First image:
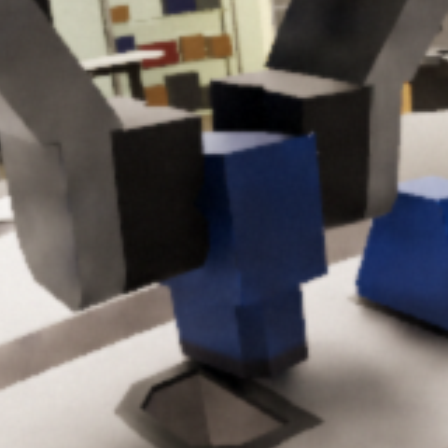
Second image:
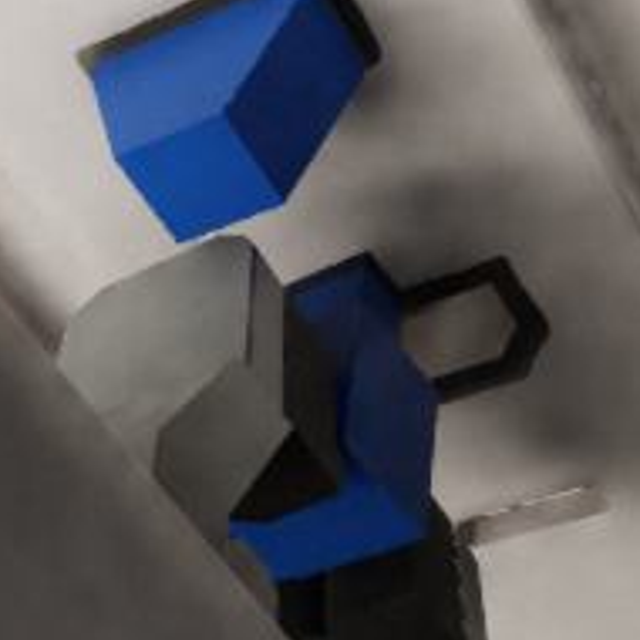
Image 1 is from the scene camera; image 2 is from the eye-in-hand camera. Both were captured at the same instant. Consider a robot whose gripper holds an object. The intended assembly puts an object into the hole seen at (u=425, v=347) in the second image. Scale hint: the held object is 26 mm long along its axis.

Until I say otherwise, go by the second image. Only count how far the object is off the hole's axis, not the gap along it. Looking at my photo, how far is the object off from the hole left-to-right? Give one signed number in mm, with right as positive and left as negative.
-11 mm
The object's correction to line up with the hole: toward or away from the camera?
Away
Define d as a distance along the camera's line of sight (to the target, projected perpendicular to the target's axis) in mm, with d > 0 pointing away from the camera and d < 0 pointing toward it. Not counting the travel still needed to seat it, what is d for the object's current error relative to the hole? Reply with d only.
-5
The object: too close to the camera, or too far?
Too close
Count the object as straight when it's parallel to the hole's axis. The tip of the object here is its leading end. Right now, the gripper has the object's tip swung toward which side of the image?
Right
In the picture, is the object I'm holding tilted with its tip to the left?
No
